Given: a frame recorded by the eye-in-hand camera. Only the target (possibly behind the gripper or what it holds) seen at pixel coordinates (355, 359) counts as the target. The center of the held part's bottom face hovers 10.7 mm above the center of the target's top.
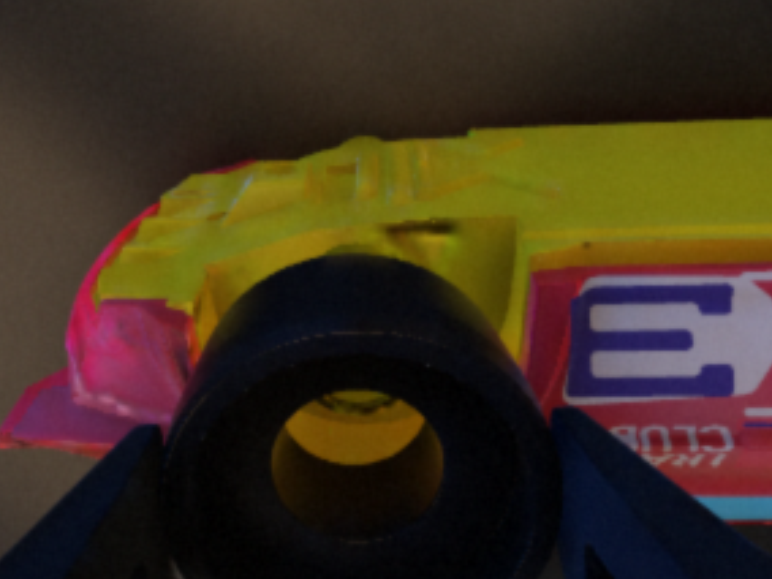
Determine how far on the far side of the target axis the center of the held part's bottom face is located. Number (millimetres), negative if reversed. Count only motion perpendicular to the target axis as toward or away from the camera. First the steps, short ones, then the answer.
Leading end at (353, 397), target at (355, 359)
Gap along the axis ≈ 10.7 mm
Pushed straight on, it lands at (355, 360)
Its miss has a component of 1.1 px farther from the camera
Scale that way ≈ 5.96 px/mm
Offset = 1.1 / 5.96 = 0.2 mm
Answer: +0.2

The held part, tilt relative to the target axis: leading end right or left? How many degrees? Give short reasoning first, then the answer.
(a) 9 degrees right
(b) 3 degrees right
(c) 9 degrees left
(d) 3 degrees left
Leading end at (353, 397)
20 mm back along its center line: (358, 493)
If it were straight, that would be at (348, 487)
The difference has a component of 10.3 px right
At about 8.52 px/mm, that's 10.3 / 8.52 = 1.2 mm
Its rear end leans asin(1.2 / 20) = 3° that way, so its leading end points left
Answer: d

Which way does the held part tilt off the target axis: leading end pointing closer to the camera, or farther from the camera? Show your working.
Leading end at (353, 397)
20 mm back along its center line: (358, 493)
If it were straight, that would be at (348, 487)
The difference has a component of 5.3 px farther from the camera
At about 7.45 px/mm, that's 5.3 / 7.45 = 0.7 mm
Its rear end leans asin(0.7 / 20) = 2° that way, so its leading end points closer to the camera
Answer: closer
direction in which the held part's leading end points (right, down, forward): [0.02, -0.26, 0.97]
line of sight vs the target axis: 28 degrees
